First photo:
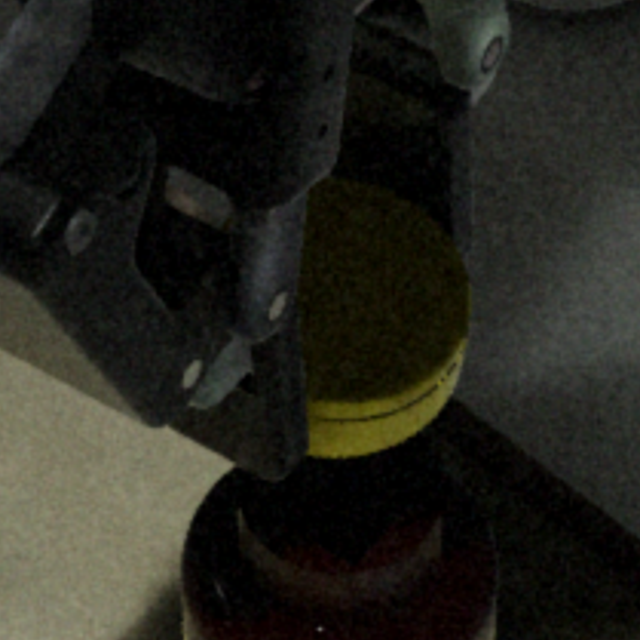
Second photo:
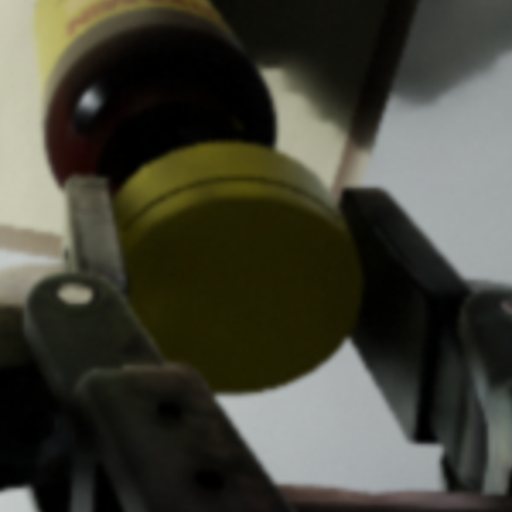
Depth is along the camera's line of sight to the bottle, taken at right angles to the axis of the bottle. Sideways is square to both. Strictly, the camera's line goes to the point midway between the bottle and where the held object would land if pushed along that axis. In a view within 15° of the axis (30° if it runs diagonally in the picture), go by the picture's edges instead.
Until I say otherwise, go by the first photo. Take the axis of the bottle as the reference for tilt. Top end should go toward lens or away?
away
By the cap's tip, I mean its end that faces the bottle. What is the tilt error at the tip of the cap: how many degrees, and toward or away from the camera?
6° away from the camera
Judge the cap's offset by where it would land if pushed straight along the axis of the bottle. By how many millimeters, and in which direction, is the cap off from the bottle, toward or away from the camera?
3.1 mm away from the camera
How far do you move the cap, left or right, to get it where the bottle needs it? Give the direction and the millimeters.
2.3 mm right
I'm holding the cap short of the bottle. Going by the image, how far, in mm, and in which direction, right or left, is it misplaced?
2.3 mm, left
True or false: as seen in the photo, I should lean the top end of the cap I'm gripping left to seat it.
True
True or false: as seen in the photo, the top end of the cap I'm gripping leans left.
False
